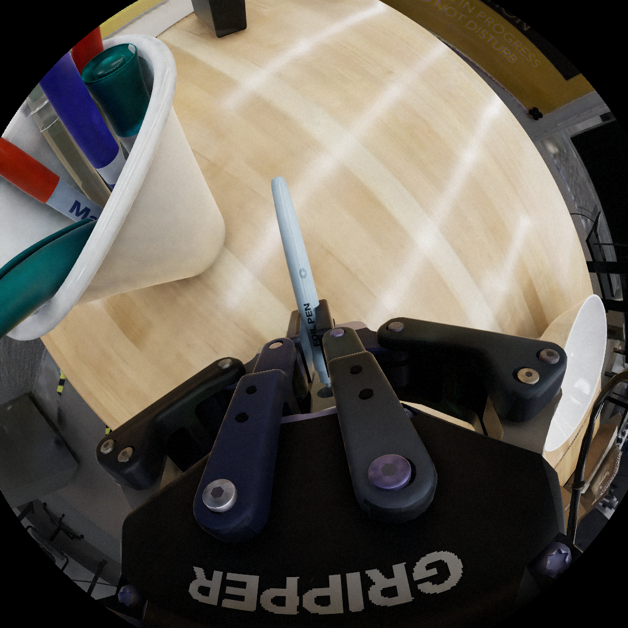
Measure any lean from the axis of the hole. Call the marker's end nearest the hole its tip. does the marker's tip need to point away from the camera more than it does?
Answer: no

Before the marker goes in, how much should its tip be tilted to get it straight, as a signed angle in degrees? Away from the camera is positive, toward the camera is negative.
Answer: -10°

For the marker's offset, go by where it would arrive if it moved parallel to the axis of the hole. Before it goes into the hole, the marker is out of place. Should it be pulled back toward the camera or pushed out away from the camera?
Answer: Pushed out

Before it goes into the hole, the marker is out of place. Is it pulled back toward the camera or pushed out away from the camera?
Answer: Pulled back

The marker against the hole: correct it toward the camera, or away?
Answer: away
